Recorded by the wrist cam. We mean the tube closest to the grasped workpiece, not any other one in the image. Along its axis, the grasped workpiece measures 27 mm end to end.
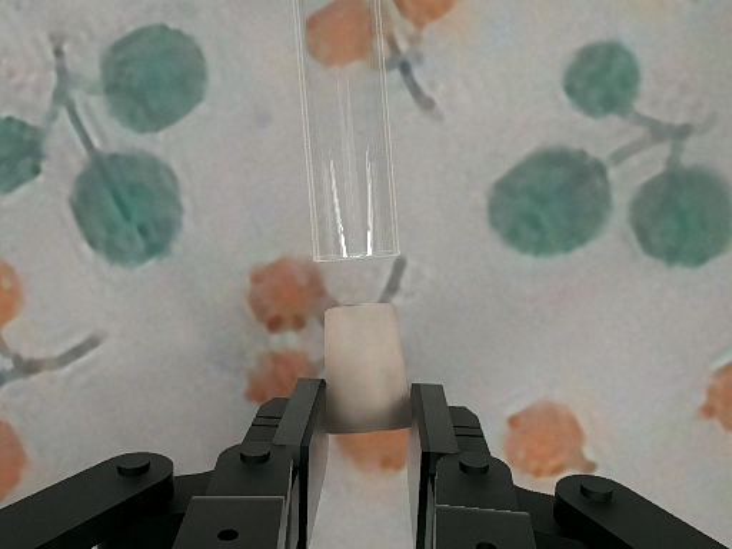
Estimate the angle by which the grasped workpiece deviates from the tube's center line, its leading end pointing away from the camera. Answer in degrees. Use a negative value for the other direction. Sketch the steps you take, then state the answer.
Leading end at (360,307)
20 mm back along its center line: (367,397)
If it were straight, that would be at (367,395)
The difference has a component of 3.4 px toward the camera
At about 0.91 px/mm, that's 3.4 / 0.91 = 3.7 mm
Its tail end leans asin(3.7 / 20) = 11° that way, so its leading end points away from the camera
Answer: 11
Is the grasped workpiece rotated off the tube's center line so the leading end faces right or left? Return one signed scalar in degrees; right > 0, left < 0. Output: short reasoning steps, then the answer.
Leading end at (360,307)
20 mm back along its center line: (367,397)
If it were straight, that would be at (367,395)
The difference has a component of 0.3 px left
At about 4.49 px/mm, that's 0.3 / 4.49 = 0.1 mm
Its tail end leans asin(0.1 / 20) = 0° that way
Answer: 0
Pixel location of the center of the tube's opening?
(357,258)
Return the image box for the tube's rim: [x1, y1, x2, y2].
[319, 255, 394, 261]
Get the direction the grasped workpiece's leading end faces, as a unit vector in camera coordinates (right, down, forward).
[-0.08, -0.98, 0.16]
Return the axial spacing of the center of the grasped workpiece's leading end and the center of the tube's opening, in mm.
11.1 mm
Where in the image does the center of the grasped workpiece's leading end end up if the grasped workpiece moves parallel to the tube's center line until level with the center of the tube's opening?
(356,258)
